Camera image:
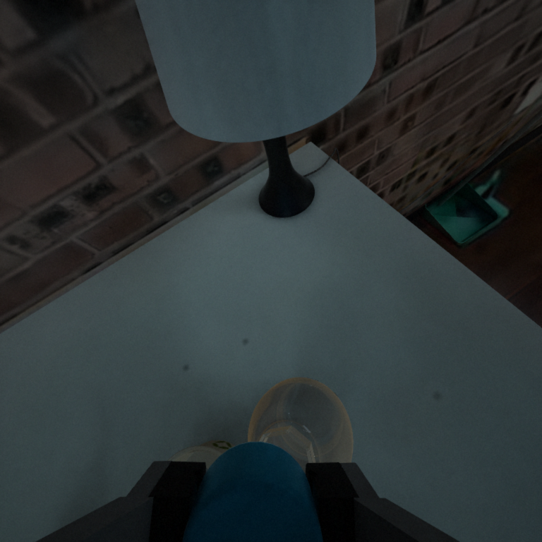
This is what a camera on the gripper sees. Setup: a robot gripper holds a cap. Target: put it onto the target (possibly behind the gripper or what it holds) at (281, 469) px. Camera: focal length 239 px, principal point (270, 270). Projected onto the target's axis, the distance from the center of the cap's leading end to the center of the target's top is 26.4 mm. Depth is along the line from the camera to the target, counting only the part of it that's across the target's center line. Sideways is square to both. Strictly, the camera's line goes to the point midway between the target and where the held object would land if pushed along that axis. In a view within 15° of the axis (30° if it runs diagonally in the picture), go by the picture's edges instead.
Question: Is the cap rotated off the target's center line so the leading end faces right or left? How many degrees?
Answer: left, 22°
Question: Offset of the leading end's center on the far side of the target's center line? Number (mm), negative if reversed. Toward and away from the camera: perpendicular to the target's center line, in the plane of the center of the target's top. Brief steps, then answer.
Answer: Leading end at (254, 500), target at (281, 469)
Gap along the axis ≈ 26.4 mm
Pushed straight on, it lands at (273, 469)
Its miss has a component of 5.5 px away from the camera
Scale that way ≈ 3.08 px/mm
Offset = 5.5 / 3.08 = 1.8 mm
Final answer: +1.8
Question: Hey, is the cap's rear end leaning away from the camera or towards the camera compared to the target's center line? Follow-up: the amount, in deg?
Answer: away, 8°
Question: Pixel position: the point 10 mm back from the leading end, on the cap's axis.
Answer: (253, 536)
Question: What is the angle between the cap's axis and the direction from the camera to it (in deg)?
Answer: 37°
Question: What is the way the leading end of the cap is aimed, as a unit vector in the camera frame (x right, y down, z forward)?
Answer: [-0.04, 0.12, 0.99]
